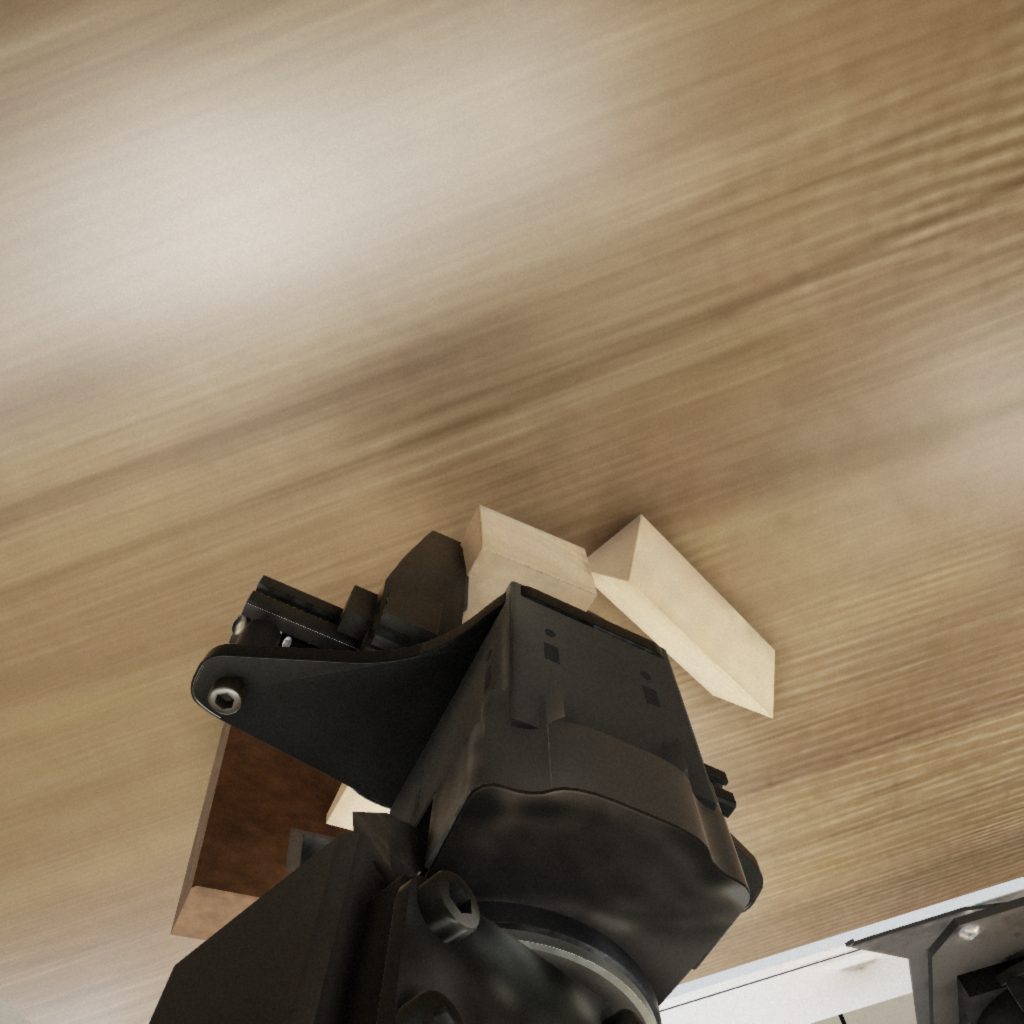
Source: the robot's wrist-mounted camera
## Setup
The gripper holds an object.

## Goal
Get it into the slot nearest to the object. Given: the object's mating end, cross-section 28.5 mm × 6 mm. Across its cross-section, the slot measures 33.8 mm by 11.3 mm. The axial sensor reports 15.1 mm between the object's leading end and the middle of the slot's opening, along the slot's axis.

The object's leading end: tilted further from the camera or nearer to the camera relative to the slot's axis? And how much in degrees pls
Nearer, 3°
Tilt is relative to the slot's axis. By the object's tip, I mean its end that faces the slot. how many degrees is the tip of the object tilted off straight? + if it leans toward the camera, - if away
+3°
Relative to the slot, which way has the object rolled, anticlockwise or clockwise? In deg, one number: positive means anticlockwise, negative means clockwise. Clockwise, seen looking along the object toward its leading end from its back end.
-3
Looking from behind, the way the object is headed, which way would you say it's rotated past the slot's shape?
Clockwise.
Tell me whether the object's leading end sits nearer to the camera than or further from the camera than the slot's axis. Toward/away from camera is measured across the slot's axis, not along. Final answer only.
Nearer
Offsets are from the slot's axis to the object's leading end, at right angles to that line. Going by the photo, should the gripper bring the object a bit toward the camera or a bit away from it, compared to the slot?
A bit away from the camera, 2.9 mm.
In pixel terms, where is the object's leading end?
x=377, y=834
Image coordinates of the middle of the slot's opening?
x=361, y=864
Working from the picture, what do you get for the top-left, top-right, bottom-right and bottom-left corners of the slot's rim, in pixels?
x=303, y=834, x=418, y=858, x=419, y=894, x=299, y=869
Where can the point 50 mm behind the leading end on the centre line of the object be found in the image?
x=459, y=688
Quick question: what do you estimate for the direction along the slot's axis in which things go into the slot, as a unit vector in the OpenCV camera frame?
[-0.44, 0.81, 0.38]
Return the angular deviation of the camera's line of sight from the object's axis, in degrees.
48°
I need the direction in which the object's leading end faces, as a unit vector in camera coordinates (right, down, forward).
[-0.45, 0.83, 0.33]
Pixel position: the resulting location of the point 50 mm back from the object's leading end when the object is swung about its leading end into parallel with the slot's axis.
x=457, y=695
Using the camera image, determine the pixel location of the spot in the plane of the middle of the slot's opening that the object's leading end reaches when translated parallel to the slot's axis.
x=356, y=871
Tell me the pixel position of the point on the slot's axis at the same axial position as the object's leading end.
x=383, y=827
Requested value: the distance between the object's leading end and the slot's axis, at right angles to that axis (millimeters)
2.9 mm
